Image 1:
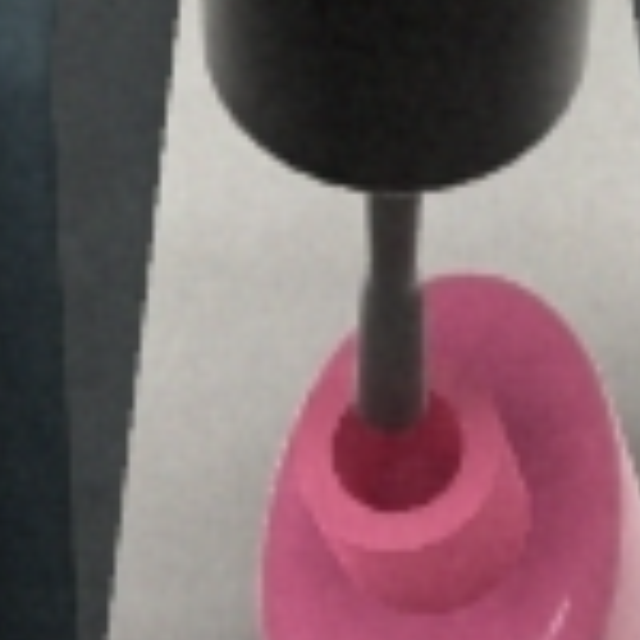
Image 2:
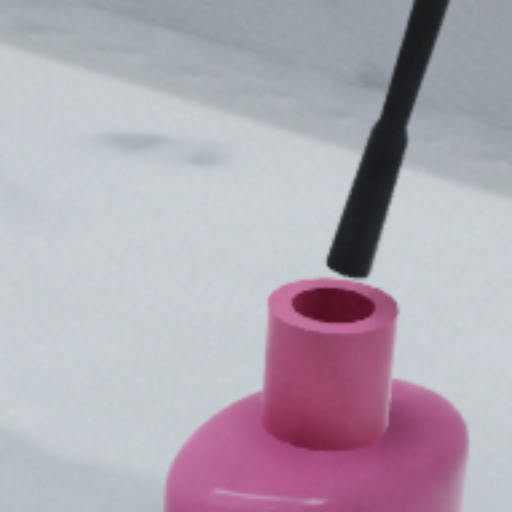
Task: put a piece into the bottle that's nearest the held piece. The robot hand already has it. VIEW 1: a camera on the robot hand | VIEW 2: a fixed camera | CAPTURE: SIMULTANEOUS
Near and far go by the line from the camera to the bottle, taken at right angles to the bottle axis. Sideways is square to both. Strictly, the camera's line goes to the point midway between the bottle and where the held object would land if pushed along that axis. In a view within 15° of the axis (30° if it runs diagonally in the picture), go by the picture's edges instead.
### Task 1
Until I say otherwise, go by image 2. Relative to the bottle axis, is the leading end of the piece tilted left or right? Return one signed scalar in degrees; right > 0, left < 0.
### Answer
-11.9

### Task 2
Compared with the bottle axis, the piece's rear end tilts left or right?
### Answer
right

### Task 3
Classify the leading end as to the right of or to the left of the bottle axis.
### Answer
right

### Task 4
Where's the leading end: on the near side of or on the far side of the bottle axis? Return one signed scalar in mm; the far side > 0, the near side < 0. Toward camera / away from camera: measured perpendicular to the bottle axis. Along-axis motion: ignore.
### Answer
1.2

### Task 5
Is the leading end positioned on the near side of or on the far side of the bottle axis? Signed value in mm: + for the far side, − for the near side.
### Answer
1.2

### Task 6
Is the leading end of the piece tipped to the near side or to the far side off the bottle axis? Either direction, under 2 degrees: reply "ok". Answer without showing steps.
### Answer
ok
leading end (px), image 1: (391, 399)
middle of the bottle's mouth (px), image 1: (397, 447)
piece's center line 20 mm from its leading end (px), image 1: (393, 196)
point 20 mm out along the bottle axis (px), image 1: (325, 297)
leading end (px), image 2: (348, 267)
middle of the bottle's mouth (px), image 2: (333, 305)
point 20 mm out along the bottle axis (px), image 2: (352, 70)
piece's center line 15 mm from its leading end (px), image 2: (401, 98)
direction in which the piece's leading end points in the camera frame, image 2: [-0.25, 0.76, 0.60]
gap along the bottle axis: 3.0 mm
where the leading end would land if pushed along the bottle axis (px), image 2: (345, 300)
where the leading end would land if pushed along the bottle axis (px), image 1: (400, 419)
